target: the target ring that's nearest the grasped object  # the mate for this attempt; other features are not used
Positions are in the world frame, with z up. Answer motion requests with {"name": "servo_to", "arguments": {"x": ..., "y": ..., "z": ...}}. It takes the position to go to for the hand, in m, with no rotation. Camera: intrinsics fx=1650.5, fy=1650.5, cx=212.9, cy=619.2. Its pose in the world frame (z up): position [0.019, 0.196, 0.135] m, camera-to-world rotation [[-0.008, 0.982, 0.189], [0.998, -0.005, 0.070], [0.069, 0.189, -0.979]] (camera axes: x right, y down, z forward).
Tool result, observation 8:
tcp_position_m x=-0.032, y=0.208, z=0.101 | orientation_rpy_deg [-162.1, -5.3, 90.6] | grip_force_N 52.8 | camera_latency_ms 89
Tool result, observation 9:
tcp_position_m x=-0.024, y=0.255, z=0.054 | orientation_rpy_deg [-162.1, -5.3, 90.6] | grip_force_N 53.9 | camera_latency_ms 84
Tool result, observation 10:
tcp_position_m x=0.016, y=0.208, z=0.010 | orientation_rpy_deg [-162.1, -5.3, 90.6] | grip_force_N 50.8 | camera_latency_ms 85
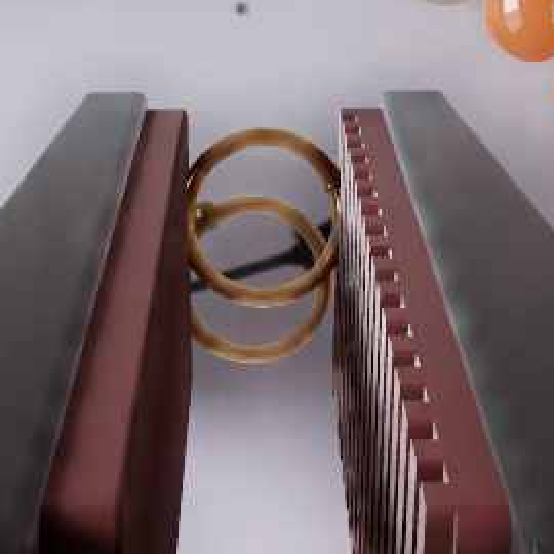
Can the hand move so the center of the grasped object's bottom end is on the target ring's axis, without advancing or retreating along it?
{"name": "servo_to", "arguments": {"x": 0.020, "y": 0.207, "z": 0.010}}
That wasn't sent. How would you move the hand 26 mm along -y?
{"name": "servo_to", "arguments": {"x": 0.016, "y": 0.182, "z": 0.010}}
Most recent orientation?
[-162.1, -5.3, 90.6]
